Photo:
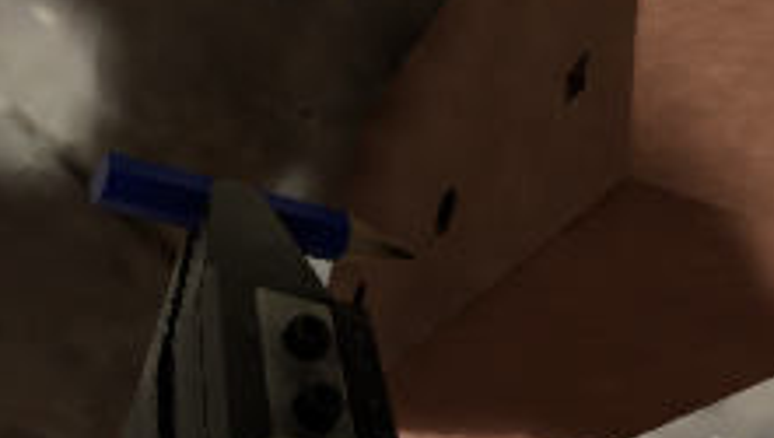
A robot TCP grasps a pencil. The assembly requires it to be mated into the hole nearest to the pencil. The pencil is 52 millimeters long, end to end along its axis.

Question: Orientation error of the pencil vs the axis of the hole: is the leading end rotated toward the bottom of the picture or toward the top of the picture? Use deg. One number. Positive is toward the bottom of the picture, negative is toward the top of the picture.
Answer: -2
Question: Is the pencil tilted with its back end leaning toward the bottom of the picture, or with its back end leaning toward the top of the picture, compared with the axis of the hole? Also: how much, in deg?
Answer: down, 2 degrees
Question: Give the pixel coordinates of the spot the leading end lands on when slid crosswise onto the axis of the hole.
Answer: (431, 207)
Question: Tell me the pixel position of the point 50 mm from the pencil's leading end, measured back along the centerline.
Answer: (113, 181)
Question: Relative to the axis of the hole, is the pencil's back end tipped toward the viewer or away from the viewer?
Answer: toward
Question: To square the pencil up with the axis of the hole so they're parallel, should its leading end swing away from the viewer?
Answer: no
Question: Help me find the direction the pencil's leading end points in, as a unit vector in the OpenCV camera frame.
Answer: [0.85, 0.28, 0.43]
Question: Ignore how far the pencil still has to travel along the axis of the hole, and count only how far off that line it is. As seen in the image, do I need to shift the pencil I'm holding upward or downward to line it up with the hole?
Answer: upward
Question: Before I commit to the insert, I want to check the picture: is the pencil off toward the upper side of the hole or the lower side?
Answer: It's off toward the lower side in the picture.
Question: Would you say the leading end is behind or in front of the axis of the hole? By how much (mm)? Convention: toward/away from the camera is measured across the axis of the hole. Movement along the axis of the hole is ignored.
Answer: behind, 2 mm
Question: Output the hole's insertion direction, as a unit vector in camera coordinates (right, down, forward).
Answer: [0.93, 0.31, 0.18]
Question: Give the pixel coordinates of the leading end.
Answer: (412, 255)
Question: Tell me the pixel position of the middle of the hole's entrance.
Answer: (445, 212)
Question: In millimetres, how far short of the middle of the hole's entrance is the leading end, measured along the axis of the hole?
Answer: 2 mm
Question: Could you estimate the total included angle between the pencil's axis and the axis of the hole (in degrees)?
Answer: 15 degrees
